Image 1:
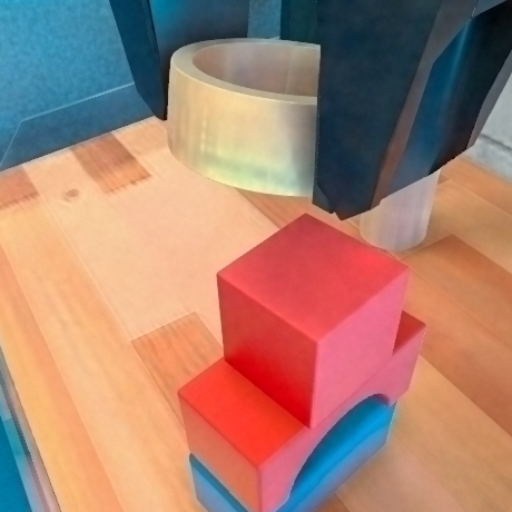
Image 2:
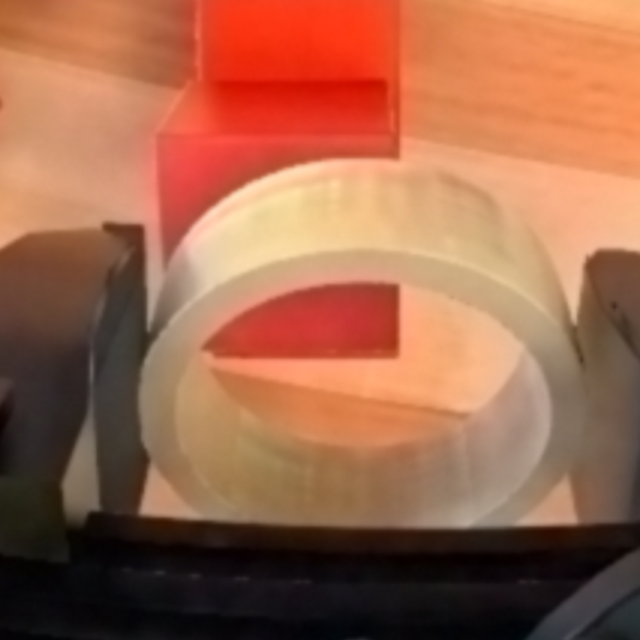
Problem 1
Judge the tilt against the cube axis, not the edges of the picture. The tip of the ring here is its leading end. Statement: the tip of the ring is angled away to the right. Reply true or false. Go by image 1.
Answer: false
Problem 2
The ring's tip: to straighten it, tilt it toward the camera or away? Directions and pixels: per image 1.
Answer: Away, by 10°.
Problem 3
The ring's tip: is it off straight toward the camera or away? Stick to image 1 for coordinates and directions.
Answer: Toward, by 10°.
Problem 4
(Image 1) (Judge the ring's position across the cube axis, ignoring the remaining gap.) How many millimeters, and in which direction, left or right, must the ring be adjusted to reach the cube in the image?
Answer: 7.5 mm, right
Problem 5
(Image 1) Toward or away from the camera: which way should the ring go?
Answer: Toward the camera
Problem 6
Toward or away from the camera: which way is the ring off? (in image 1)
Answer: Away from the camera
